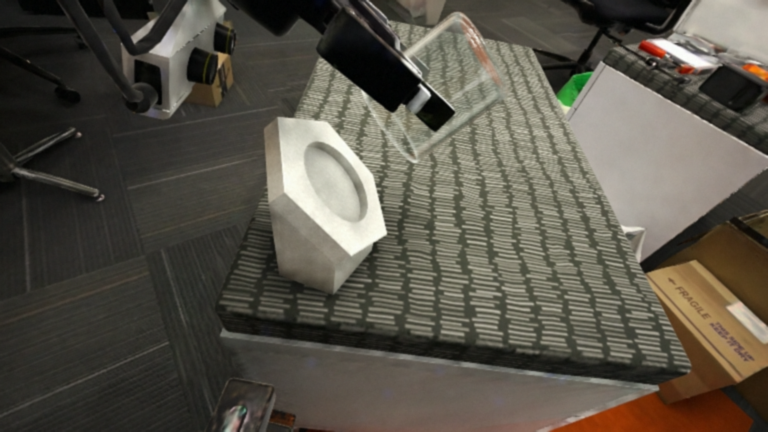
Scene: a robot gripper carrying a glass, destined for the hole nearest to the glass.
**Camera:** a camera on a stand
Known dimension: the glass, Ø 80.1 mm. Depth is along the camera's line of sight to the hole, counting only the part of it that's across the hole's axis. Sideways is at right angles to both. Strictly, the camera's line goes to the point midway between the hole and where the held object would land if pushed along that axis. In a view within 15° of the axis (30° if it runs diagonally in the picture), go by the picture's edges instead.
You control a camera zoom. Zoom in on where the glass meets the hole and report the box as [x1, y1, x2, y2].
[220, 0, 500, 280]
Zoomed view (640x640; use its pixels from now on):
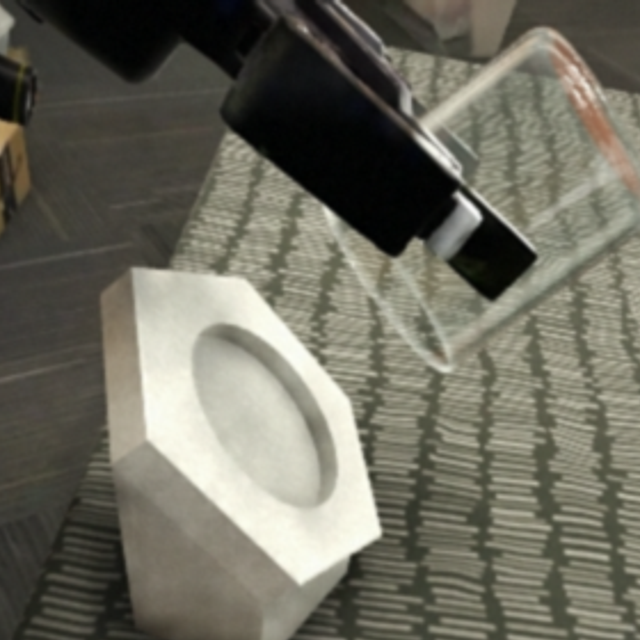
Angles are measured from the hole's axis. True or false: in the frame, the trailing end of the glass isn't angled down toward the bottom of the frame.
True
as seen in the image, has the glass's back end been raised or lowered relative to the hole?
it's been raised.
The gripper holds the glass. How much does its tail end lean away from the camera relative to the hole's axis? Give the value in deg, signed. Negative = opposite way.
7
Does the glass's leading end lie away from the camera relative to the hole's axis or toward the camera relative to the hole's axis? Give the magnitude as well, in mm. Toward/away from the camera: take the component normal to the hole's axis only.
away, 10.9 mm
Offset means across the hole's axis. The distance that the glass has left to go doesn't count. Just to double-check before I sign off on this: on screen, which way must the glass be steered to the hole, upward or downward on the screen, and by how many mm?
Downward, 16.4 mm
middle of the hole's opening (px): [270, 414]
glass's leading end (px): [388, 284]
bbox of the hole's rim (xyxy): [192, 323, 337, 508]
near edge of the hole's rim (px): [224, 449]
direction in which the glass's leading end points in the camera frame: [-0.79, 0.51, 0.33]
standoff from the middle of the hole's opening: 67.5 mm
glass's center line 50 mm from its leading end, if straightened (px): [502, 205]
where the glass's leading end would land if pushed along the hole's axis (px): [258, 373]
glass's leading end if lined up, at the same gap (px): [404, 327]
